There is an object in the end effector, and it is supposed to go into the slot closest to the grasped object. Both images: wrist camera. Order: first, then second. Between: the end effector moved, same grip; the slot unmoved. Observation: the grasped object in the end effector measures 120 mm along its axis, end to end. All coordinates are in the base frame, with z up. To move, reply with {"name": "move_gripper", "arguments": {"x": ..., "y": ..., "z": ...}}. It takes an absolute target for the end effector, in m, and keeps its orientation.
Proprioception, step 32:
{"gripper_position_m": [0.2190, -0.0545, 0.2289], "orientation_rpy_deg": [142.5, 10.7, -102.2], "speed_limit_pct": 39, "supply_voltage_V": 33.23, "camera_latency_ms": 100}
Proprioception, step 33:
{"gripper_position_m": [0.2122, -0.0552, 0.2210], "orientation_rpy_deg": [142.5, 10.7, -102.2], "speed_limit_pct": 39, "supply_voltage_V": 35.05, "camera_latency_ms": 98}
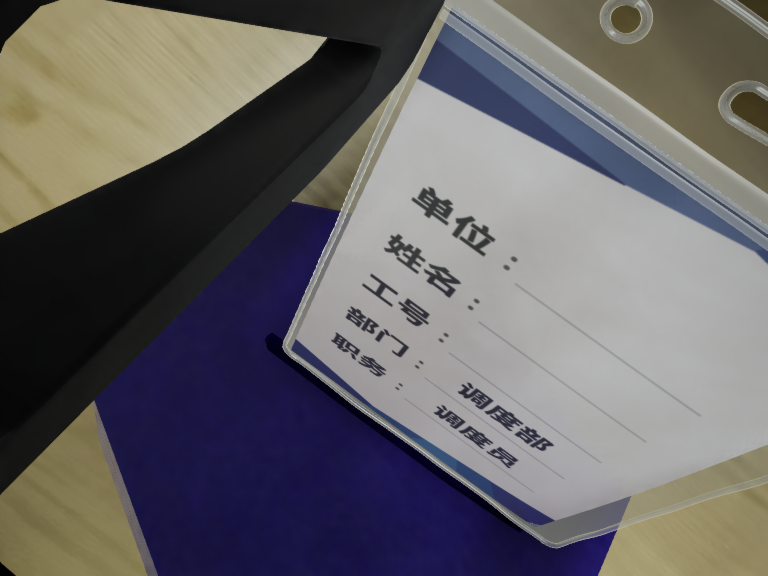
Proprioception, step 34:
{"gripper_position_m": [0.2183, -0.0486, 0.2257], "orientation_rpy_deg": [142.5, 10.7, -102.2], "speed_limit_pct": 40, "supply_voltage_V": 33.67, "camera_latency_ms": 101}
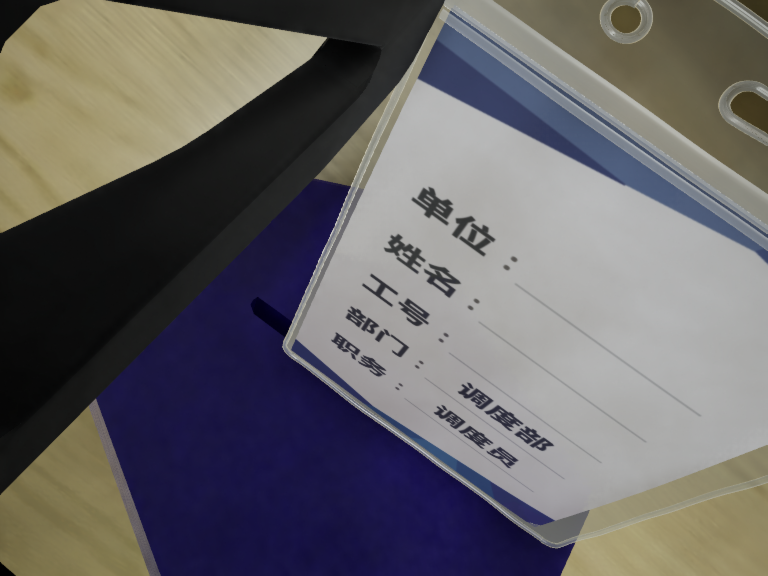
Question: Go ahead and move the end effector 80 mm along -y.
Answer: {"name": "move_gripper", "arguments": {"x": 0.2183, "y": -0.1286, "z": 0.2257}}

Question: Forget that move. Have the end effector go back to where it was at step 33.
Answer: {"name": "move_gripper", "arguments": {"x": 0.2122, "y": -0.0552, "z": 0.2210}}
